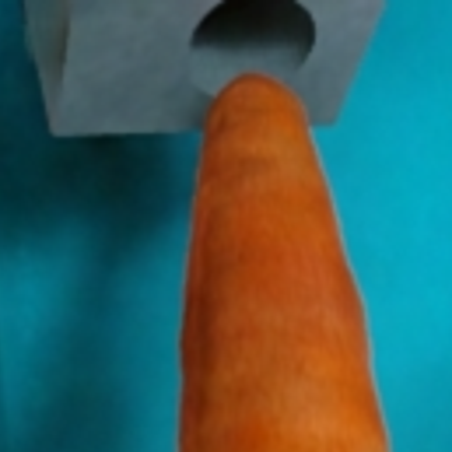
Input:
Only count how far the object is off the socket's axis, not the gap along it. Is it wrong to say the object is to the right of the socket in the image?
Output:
Yes
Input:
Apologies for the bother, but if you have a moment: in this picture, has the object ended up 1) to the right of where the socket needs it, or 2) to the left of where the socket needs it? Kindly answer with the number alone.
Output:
2
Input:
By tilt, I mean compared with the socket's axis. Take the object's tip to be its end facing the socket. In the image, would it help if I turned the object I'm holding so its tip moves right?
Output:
No
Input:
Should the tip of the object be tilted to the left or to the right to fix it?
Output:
The tip should be tilted to the left.
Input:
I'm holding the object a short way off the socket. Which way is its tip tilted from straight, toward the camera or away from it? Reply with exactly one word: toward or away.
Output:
away
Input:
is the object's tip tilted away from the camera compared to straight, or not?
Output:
yes
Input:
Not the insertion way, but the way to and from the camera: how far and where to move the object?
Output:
2.4 mm closer to the camera
